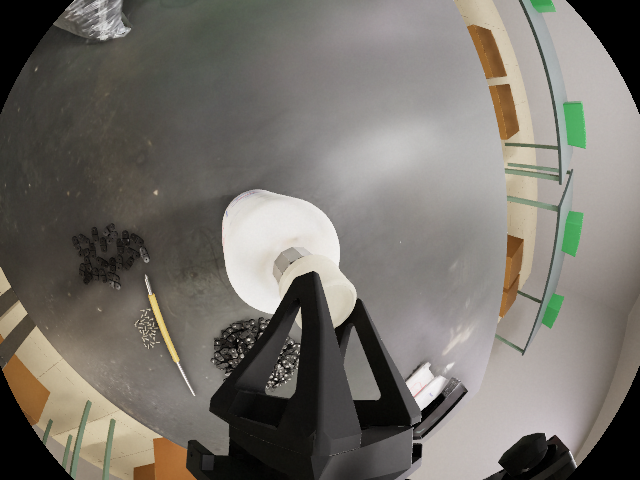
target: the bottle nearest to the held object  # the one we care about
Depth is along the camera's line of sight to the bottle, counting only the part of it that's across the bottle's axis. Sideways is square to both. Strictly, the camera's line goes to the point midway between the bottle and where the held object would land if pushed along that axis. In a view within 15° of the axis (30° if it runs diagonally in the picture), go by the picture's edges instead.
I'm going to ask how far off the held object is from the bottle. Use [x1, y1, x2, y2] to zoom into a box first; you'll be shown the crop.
[250, 240, 350, 340]
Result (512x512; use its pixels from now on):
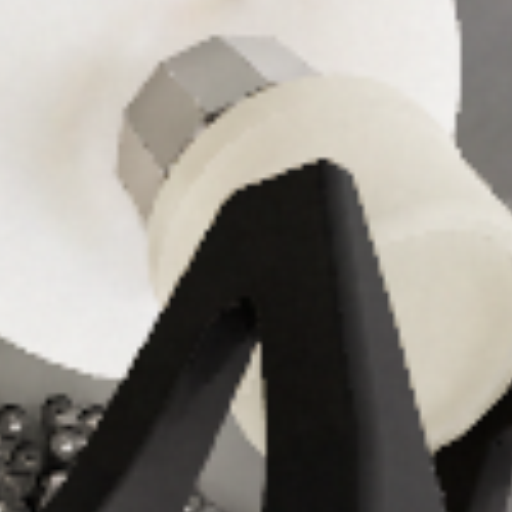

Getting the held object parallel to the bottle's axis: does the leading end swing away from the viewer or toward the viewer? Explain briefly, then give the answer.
If it were straight, the held object would be seen about 34° from end-on
It's seen about 42° from end-on
Its tail end leans 42 - 34 = 8° away from the viewer, so its leading end points toward the viewer
Answer: away

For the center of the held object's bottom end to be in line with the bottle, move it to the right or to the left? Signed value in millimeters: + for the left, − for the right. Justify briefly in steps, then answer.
Leading end at (303, 223), bottle at (282, 206)
Gap along the axis ≈ 5.9 mm
Pushed straight on, it lands at (285, 203)
Its miss has a component of 4.0 px to the right
Scale that way ≈ 8.16 px/mm
Offset = 4.0 / 8.16 = 0.5 mm
Answer: +0.5

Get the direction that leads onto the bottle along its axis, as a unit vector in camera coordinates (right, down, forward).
[-0.41, -0.25, 0.88]
